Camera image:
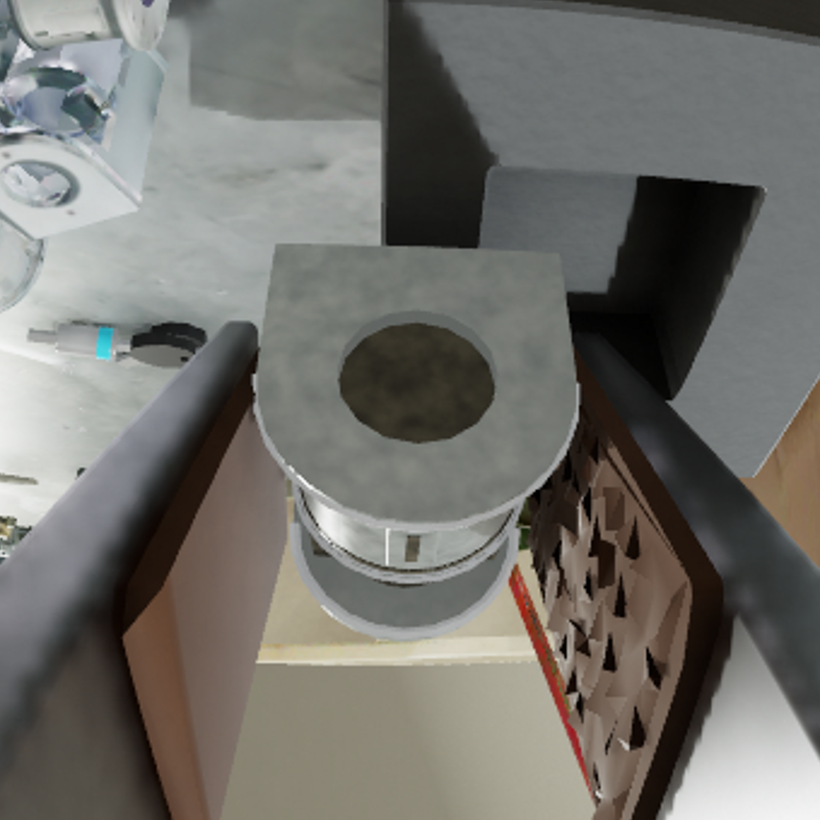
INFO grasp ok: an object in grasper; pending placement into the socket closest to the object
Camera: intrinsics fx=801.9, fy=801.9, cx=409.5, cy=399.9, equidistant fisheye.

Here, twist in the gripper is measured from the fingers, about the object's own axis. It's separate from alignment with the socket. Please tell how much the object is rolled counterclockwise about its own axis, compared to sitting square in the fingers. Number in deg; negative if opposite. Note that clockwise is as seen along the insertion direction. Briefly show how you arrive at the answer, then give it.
Across its leading end, its midline runs from x=290, y=351 to x=530, y=358
Square in the fingers, that would run from x=290, y=352 to x=530, y=358
So it's rolled about 0°
=> 0
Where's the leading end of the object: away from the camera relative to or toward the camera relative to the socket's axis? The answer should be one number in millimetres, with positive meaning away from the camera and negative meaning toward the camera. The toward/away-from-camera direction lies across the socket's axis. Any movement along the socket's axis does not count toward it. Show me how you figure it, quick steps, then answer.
Leading end at x=410, y=354, socket at x=600, y=302
Gap along the axis ≈ 9.5 mm
Pushed straight in, it lands at x=411, y=297
Its miss has a component of 24.7 px toward the camera
Scale that way ≈ 5.57 px/mm
Offset = 24.7 / 5.57 = 4.4 mm
=> -4.4
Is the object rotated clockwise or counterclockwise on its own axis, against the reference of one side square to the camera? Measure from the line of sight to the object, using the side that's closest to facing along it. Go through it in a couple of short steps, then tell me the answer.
Across its leading end, its midline runs from x=290, y=351 to x=530, y=358
Square to the camera, that would run from x=290, y=354 to x=531, y=356
So it's rolled about 2° clockwise
=> Clockwise
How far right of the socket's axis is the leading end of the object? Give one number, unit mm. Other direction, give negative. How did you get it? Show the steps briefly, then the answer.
Leading end at x=410, y=354, socket at x=600, y=302
Gap along the axis ≈ 9.5 mm
Pushed straight in, it lands at x=411, y=297
Its miss has a component of 188.4 px left
Scale that way ≈ 7.98 px/mm
Offset = 188.4 / 7.98 = 23.6 mm
=> -23.6
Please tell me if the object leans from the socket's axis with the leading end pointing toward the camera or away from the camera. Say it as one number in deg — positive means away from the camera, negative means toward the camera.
-5
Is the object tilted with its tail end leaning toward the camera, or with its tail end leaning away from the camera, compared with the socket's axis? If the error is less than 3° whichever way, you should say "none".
Away
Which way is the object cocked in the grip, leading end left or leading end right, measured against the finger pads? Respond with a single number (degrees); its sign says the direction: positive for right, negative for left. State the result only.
0
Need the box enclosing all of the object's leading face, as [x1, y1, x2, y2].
[275, 243, 559, 436]
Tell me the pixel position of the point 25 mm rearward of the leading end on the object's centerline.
x=408, y=557
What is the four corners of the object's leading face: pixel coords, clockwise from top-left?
x=275, y=243, x=559, y=253, x=508, y=436, x=302, y=430
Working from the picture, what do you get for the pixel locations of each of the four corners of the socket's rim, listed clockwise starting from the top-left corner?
x=487, y=165, x=768, y=187, x=676, y=401, x=459, y=396
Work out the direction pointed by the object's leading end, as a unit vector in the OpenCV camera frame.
[0.01, -0.84, 0.54]
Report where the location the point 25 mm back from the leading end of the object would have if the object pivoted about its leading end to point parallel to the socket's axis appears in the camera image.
x=410, y=548
